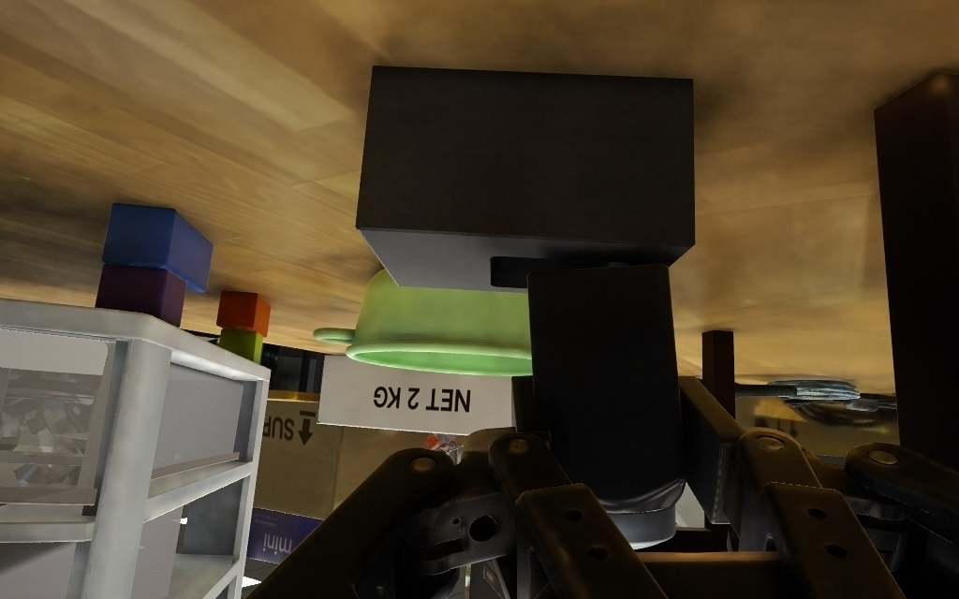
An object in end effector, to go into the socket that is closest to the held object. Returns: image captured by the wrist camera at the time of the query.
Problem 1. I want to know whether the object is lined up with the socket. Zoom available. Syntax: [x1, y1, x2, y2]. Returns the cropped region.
[410, 199, 810, 599]
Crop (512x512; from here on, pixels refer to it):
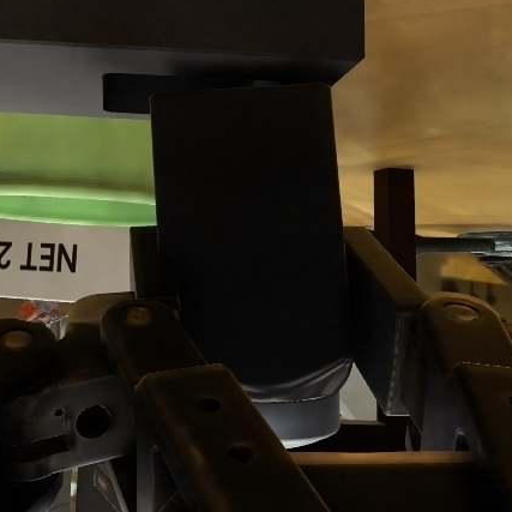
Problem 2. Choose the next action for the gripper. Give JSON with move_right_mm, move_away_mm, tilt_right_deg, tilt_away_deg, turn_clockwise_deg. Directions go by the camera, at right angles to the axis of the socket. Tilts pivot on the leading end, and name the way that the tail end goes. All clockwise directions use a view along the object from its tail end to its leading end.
{"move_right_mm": -12.4, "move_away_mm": 14.2, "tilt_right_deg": -4, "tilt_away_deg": -4, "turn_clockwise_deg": 11}
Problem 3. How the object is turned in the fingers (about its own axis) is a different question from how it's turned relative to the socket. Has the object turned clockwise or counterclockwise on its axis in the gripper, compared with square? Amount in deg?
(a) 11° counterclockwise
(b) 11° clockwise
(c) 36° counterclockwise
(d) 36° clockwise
a
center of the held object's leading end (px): (239, 102)
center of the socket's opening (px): (184, 98)
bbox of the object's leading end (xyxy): [147, 81, 332, 118]
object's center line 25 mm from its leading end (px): (244, 217)
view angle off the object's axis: 80°
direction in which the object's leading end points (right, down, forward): [-0.02, -0.99, 0.14]
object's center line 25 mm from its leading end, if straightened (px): (236, 217)
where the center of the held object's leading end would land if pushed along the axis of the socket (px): (239, 83)
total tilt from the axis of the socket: 6°
